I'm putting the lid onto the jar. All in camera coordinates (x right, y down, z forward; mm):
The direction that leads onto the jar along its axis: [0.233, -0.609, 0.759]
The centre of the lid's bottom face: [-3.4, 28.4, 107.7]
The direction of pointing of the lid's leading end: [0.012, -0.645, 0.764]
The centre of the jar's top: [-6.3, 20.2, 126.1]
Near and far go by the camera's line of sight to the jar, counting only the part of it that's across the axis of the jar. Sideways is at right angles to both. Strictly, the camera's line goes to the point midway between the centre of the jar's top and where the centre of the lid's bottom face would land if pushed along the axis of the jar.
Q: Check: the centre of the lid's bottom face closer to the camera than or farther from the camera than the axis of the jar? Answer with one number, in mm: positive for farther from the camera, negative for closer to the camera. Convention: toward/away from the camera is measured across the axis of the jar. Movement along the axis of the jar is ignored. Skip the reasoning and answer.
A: -7
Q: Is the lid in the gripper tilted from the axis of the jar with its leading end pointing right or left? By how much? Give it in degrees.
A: 13° left
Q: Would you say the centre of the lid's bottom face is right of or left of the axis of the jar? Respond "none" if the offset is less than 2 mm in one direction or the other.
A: right
